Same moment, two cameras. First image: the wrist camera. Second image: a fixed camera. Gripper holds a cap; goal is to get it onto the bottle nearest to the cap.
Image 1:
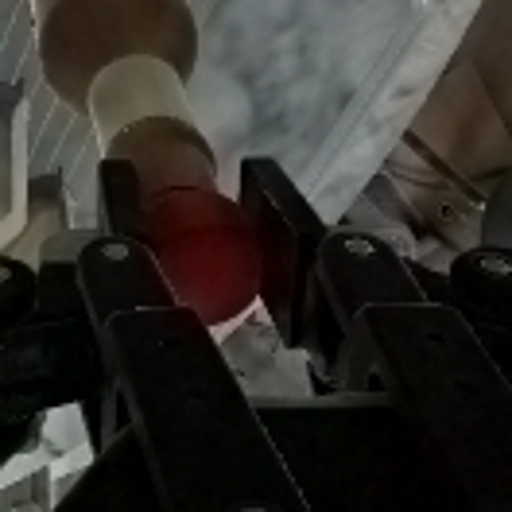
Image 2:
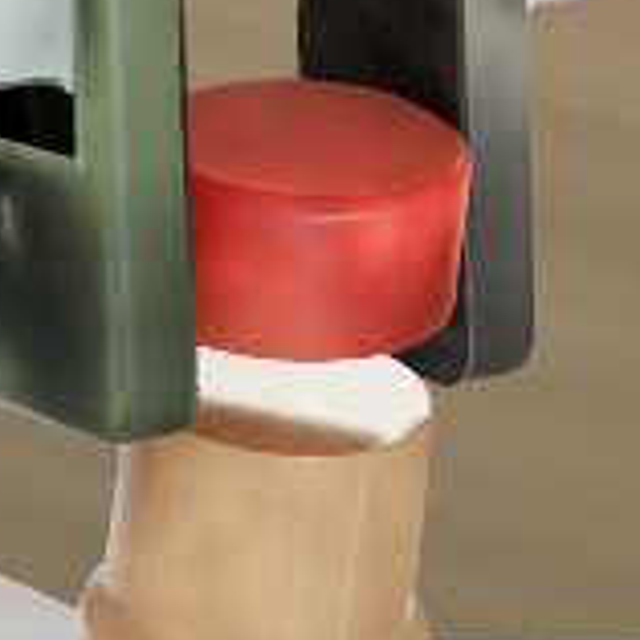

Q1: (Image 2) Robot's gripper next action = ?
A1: Swing the cap's tail end 2.8° right, pivoting on its leading end. Shift the cap 2.9 mm toward the camera. Then push it straight on.
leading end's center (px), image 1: (189, 239)
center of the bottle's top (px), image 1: (175, 229)
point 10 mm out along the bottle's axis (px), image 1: (185, 261)
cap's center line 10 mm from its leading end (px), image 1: (198, 273)
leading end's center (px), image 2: (289, 292)
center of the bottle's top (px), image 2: (281, 389)
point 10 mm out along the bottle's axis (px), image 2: (295, 264)
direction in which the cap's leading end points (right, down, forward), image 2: [-0.04, 0.92, 0.38]
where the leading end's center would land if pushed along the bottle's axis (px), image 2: (280, 372)
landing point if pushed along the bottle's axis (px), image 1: (183, 219)
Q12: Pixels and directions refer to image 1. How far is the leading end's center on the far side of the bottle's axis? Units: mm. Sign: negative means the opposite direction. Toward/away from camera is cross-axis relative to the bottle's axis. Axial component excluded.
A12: -2.0
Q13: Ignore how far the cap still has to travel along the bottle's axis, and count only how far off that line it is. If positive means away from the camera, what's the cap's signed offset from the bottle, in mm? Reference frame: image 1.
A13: -2.0 mm
